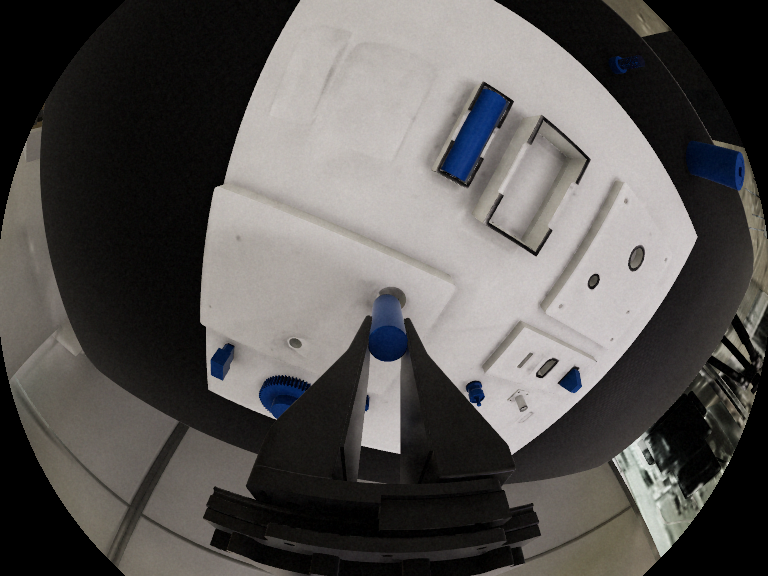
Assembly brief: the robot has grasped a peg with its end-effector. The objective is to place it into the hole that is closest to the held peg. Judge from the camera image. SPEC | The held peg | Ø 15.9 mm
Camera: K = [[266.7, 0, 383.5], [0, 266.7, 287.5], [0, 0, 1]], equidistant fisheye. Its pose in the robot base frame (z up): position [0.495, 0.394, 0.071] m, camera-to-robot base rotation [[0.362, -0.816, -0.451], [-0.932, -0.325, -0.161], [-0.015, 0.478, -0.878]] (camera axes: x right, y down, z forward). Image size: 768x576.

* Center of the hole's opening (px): (391, 300)
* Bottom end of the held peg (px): (386, 307)
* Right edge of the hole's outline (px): (406, 300)
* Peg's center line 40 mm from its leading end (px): (387, 335)
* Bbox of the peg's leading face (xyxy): [372, 293, 400, 320]
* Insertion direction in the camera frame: [0.02, -0.48, 0.88]
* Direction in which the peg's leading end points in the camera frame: [0.00, -0.23, 0.97]
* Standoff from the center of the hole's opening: 4 mm
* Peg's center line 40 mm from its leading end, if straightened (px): (386, 356)
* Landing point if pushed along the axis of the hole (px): (386, 303)
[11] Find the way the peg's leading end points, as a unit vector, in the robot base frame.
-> [-0.25, -0.08, -0.96]
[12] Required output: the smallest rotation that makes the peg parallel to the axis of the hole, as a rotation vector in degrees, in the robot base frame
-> [5, -15, 0]
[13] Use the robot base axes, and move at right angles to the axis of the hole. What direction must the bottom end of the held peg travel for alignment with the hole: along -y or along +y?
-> -y
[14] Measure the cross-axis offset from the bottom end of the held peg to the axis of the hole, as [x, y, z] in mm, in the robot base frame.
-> [3.1, -1.5, 0.0]
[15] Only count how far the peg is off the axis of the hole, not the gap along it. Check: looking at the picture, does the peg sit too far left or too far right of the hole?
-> Too far left
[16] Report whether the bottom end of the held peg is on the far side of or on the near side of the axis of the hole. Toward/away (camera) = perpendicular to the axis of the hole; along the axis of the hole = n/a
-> Far side
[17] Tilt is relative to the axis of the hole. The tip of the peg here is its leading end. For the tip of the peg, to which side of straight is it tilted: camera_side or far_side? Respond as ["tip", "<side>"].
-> ["tip", "far_side"]
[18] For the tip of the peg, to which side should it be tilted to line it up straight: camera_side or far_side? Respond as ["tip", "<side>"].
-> ["tip", "camera_side"]
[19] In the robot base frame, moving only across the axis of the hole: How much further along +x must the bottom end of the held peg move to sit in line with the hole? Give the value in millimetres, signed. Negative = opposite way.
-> 3
